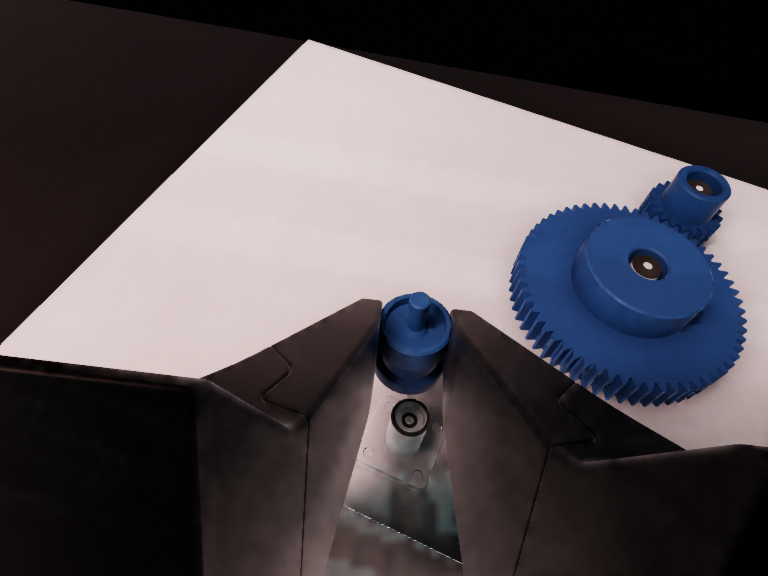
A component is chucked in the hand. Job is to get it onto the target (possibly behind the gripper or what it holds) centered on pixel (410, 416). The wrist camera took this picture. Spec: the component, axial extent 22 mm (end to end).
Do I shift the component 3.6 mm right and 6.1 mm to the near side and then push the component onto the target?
No. Swing the component's top 2° right, pivoting on its leading end. Then make that move, and push it straight on.
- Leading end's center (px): (408, 362)
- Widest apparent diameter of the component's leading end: 72 px
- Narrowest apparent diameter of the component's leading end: 63 px
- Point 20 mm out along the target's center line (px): (424, 376)
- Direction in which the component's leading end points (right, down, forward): [-0.05, 0.60, 0.80]
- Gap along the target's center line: 11.5 mm
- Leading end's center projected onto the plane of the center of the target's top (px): (402, 386)
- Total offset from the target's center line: 7.1 mm
